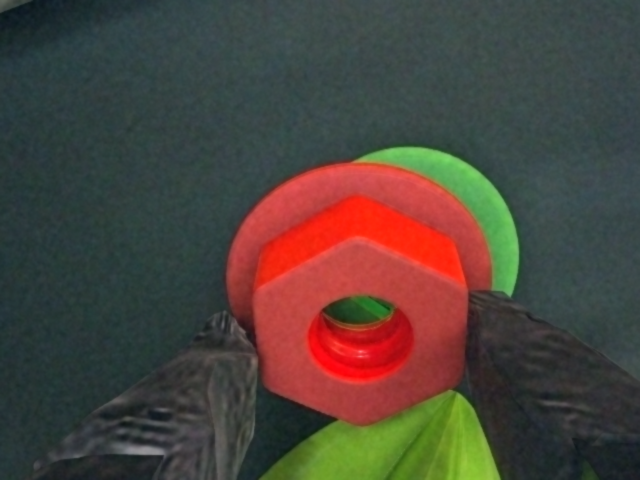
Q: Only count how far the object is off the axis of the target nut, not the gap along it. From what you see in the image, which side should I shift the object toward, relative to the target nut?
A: The right
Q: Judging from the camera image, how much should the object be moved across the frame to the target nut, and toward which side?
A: 7.8 mm toward the right
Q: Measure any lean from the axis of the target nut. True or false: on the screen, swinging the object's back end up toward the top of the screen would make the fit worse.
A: False
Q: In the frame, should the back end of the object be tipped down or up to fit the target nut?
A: up
